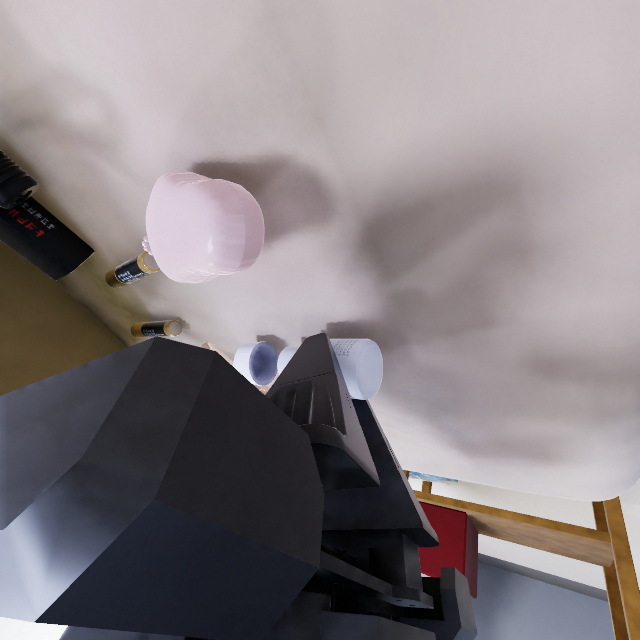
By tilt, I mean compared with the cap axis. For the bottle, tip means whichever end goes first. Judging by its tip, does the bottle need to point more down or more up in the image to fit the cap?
down
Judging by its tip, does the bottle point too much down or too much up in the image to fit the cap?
up
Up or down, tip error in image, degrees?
Up 2°
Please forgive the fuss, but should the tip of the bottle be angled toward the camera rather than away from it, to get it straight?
Yes
